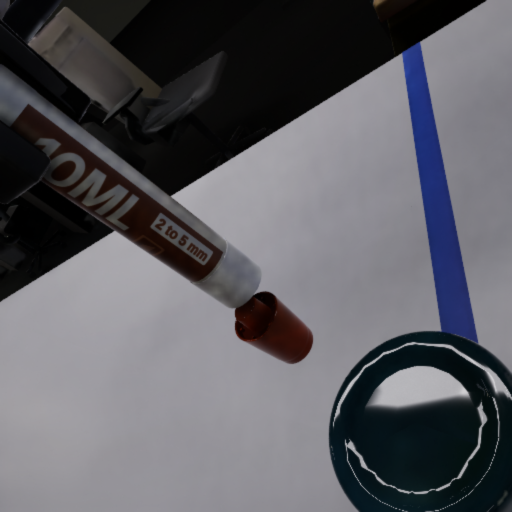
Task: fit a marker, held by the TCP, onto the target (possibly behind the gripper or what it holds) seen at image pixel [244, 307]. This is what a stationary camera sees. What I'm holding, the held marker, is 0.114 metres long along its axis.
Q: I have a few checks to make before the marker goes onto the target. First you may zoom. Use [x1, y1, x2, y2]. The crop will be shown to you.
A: [170, 230, 280, 340]
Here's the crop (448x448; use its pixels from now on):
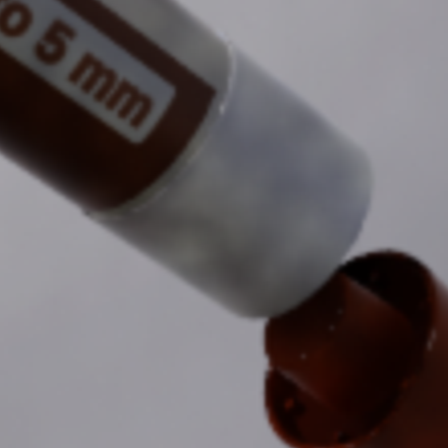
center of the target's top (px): (302, 316)
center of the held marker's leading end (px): (294, 226)
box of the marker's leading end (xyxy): [217, 134, 375, 321]
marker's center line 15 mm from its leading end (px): (164, 131)
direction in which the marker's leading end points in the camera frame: [0.66, 0.53, 0.54]
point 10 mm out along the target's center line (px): (216, 254)
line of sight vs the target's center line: 53.6°
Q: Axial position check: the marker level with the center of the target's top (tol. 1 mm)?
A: yes
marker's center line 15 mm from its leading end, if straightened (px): (167, 131)
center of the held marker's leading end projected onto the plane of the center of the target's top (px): (297, 228)
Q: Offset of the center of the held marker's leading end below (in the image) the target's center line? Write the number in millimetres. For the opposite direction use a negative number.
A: -5.5
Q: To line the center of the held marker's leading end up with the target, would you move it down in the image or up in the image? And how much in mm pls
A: 5.5 mm down
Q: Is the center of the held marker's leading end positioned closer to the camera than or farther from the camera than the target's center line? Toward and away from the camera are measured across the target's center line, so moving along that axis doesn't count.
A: farther
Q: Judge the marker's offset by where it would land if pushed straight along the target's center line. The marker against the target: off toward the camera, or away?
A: away
